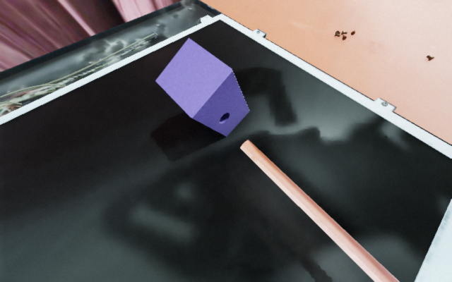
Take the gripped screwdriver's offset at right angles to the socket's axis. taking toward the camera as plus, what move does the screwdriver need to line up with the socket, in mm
-2.9 mm

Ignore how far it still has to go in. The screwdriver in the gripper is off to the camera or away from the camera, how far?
To the camera, 2.9 mm.

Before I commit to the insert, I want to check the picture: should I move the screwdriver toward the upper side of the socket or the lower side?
Move it toward the upper side in the picture.

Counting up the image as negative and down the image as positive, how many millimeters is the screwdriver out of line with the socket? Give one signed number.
+2.9 mm
